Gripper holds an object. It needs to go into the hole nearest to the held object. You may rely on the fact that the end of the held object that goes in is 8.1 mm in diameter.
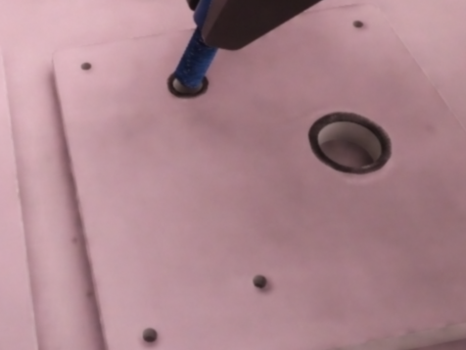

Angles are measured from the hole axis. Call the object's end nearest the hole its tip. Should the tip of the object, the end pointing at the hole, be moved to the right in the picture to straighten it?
Yes
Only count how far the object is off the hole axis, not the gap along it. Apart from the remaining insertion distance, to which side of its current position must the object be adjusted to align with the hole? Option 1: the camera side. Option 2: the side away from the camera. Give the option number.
2
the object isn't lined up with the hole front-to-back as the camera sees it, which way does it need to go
back, away from the camera
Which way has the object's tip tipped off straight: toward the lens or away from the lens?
Toward the lens, by 9°.
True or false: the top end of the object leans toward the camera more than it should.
False
